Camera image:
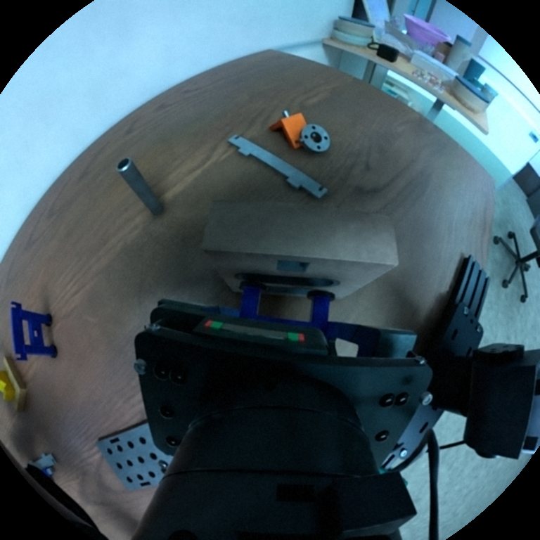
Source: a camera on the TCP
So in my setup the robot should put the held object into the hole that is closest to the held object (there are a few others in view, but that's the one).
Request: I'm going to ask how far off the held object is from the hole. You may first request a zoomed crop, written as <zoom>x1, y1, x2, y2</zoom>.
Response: <zoom>190, 180, 370, 360</zoom>
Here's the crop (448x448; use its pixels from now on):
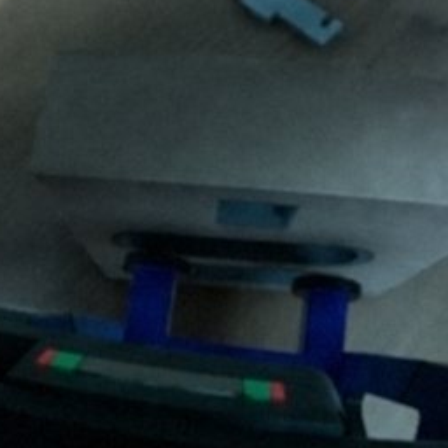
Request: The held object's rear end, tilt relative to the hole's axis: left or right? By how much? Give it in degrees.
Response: left, 4°
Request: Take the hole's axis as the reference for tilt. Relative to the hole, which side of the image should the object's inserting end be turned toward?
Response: Left
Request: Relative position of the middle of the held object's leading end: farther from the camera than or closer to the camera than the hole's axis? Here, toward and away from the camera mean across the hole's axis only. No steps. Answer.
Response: closer
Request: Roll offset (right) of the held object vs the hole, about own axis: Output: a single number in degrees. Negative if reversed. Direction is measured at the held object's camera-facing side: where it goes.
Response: 0
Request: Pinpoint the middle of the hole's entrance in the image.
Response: [243, 250]
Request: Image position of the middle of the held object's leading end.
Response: [243, 272]
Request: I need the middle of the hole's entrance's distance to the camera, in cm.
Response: 18.2 cm
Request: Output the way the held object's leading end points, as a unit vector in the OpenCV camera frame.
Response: [0.14, -0.95, 0.29]
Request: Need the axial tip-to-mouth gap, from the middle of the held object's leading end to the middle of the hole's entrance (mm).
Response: 10.1 mm
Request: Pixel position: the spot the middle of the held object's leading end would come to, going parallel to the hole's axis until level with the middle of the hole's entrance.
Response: [244, 240]
